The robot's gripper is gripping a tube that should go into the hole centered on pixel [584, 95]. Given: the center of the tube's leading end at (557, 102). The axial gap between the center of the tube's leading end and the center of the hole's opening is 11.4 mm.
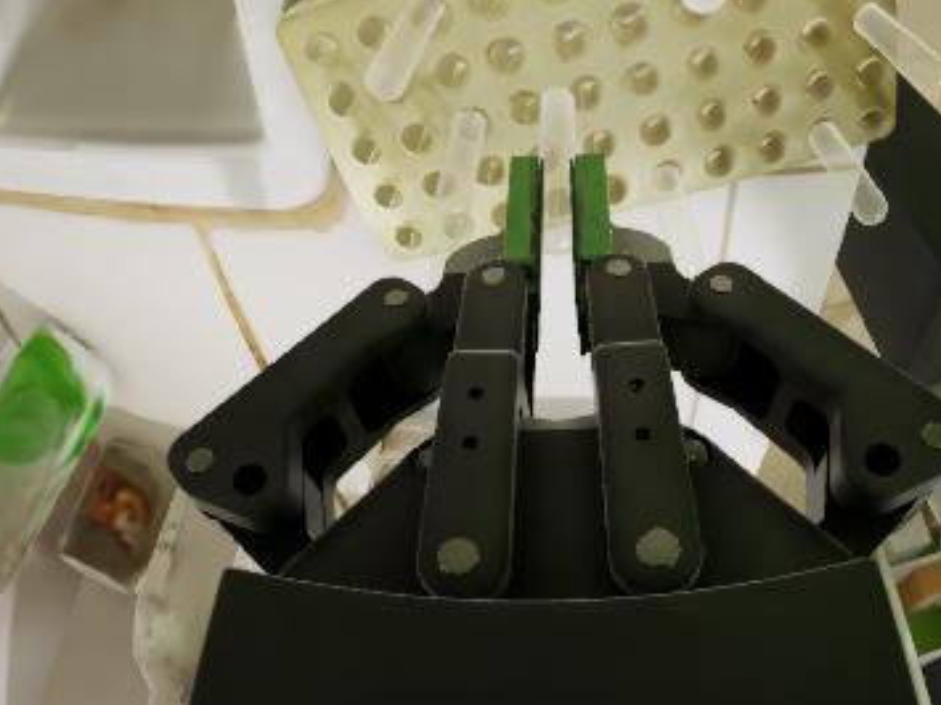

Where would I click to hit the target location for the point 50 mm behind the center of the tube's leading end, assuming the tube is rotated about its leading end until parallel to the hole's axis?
(558, 195)

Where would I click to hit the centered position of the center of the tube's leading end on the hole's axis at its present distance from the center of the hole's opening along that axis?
(585, 111)

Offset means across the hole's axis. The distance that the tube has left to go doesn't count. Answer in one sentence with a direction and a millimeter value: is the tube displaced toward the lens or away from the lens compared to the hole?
It is displaced 3.7 mm toward the lens.

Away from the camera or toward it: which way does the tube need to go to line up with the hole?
away

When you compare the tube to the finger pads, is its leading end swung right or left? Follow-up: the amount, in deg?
0°

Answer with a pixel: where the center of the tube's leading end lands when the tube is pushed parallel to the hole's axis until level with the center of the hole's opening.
(557, 87)
